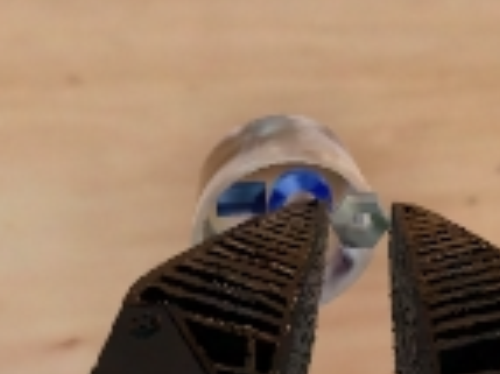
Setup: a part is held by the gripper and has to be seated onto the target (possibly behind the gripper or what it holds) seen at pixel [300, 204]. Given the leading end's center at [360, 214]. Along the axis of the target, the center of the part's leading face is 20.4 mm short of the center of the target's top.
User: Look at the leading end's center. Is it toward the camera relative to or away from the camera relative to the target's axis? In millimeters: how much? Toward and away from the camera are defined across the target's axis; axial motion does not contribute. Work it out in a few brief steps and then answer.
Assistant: Leading end at [360, 214], target at [300, 204]
Gap along the axis ≈ 20.4 mm
Pushed straight on, it lands at [347, 173]
Its miss has a component of 19.3 px toward the camera
Scale that way ≈ 3.56 px/mm
Offset = 19.3 / 3.56 = 5.4 mm
Answer: 5.4 mm toward
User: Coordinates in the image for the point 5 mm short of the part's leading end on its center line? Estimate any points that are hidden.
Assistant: [359, 224]
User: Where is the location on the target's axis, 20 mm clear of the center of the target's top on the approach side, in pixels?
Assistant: [307, 248]
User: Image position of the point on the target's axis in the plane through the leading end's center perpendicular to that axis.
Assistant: [307, 249]
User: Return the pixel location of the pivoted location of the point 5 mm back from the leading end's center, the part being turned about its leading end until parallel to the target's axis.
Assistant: [363, 225]
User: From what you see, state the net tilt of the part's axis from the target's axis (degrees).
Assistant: 10
